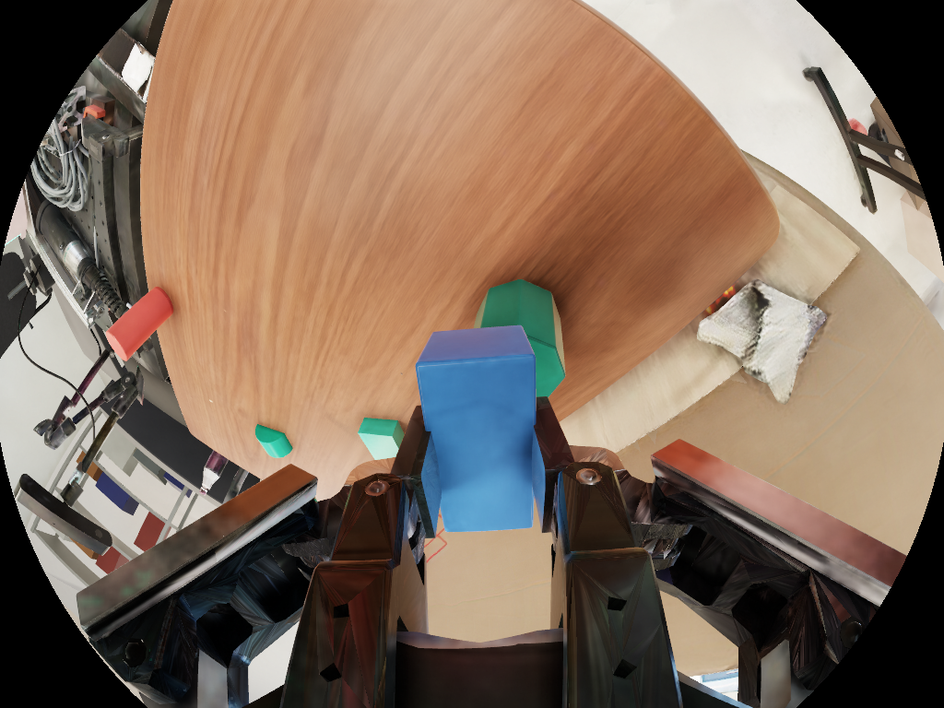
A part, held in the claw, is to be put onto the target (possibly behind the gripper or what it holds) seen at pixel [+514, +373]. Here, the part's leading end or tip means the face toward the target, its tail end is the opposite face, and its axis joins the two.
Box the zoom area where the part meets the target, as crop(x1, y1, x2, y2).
crop(380, 270, 630, 520)
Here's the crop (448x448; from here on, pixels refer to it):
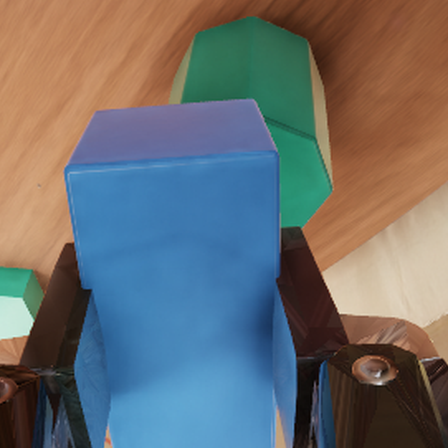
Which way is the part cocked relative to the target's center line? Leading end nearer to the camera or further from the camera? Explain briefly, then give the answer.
If it were straight, the part would be seen about 51° from end-on
It's seen about 29° from end-on
Its tail end leans 51 - 29 = 22° nearer to the camera, so its leading end points further from the camera
So: Further
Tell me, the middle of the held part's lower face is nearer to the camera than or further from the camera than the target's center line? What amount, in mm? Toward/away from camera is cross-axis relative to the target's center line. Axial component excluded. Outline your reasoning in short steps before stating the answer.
Leading end at (185, 252), target at (242, 186)
Gap along the axis ≈ 19.3 mm
Pushed straight on, it lands at (196, 183)
Its miss has a component of 2.3 px further from the camera
Scale that way ≈ 3.3 px/mm
Offset = 2.3 / 3.3 = 0.7 mm
So: 0.7 mm further
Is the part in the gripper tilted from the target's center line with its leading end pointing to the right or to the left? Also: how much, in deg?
6° left
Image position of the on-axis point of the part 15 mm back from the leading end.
(186, 293)
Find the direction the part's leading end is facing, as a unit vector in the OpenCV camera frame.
[0.03, -0.32, 0.95]
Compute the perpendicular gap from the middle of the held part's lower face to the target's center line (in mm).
9.8
